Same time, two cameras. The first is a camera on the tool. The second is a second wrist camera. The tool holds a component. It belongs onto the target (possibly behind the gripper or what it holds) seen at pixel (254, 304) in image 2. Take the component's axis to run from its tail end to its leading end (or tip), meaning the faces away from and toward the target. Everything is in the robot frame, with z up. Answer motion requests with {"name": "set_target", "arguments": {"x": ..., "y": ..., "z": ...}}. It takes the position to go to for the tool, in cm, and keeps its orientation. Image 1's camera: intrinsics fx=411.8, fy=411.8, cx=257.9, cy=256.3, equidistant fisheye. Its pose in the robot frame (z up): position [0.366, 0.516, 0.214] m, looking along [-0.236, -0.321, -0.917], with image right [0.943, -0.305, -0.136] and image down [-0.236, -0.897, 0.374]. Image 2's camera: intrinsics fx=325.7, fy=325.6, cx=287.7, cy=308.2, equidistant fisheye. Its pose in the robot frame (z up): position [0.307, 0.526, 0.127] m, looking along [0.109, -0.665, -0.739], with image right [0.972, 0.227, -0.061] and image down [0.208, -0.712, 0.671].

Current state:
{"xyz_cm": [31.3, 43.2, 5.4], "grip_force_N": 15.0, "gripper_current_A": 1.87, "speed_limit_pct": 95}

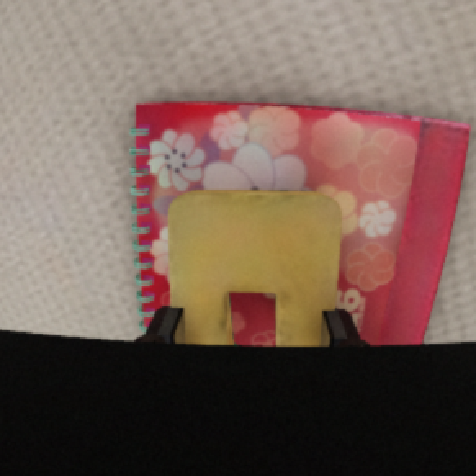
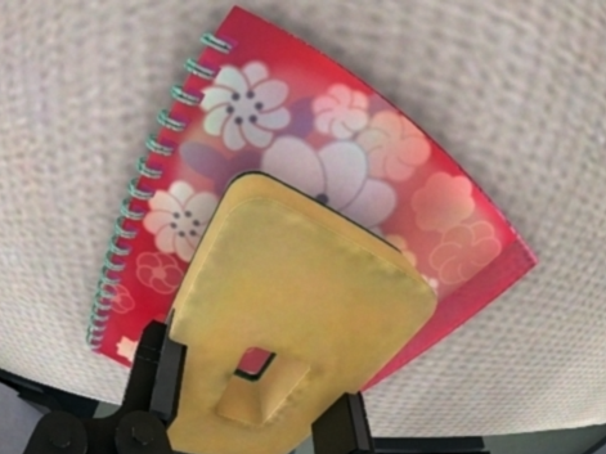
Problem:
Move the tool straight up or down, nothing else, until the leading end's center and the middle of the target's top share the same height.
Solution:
{"name": "set_target", "arguments": {"x": 31.3, "y": 43.2, "z": 2.8}}

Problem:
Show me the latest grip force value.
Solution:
15.0 N

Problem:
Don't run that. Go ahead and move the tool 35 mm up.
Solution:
{"name": "set_target", "arguments": {"x": 31.3, "y": 43.2, "z": 8.9}}
